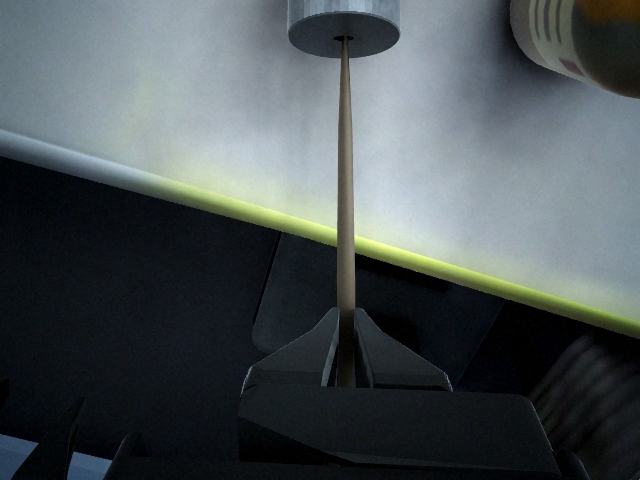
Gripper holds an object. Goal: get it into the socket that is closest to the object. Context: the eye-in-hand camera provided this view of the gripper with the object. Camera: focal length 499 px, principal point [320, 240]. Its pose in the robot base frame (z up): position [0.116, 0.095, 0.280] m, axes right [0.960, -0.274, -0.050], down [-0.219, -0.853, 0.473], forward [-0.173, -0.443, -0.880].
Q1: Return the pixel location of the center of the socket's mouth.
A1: [343, 38]
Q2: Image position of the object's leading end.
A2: [344, 36]
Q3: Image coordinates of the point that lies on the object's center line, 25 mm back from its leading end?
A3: [345, 102]
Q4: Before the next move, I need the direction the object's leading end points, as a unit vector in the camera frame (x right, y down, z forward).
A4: [-0.01, -1.00, -0.09]
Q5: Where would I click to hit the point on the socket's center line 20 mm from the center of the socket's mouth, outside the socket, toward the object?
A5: [343, 89]
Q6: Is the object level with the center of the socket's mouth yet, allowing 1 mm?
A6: yes
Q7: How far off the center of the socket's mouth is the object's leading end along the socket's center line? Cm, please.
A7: 0.1 cm
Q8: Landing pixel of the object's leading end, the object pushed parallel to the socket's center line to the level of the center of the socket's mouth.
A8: [344, 35]
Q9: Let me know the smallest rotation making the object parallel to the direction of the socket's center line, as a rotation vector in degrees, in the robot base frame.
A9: [-5, 1, -1]
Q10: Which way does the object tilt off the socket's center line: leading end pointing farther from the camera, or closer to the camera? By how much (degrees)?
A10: 5° closer
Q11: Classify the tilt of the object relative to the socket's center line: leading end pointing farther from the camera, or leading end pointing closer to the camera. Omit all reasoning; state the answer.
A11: closer
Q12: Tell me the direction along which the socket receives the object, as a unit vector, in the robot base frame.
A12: [0.23, 0.85, -0.47]
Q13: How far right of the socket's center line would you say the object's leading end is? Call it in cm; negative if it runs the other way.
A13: 0.0
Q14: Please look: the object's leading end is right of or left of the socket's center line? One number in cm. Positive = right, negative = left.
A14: 0.0
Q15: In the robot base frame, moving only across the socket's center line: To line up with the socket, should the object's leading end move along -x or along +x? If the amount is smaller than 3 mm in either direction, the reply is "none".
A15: none
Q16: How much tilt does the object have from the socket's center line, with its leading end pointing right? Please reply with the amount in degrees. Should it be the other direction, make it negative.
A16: -1
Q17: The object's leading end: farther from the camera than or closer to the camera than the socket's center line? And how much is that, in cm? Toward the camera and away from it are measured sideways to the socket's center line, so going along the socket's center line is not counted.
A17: 0.3 cm closer
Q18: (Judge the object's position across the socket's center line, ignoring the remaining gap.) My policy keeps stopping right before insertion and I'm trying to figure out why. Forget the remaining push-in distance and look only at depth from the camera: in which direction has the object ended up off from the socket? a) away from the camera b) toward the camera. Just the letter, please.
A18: b
